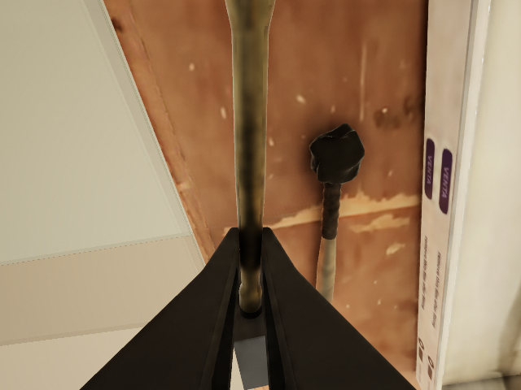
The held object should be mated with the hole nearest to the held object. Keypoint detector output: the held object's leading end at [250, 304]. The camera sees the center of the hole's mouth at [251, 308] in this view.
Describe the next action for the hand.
Tilt the held object's tail end 6 degrees left and 4 degrees away from the camera, pivoting on its leading end. Then slide it straight in.
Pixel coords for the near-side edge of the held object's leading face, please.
[252, 313]
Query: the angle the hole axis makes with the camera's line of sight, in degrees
38 degrees
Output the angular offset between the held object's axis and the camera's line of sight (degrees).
36 degrees
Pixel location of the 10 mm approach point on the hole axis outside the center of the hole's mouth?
[248, 293]
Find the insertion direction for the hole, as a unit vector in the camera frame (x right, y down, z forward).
[0.09, 0.87, 0.49]
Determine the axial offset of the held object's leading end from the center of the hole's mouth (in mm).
3 mm
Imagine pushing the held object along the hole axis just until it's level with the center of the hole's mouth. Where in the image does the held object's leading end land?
[251, 307]
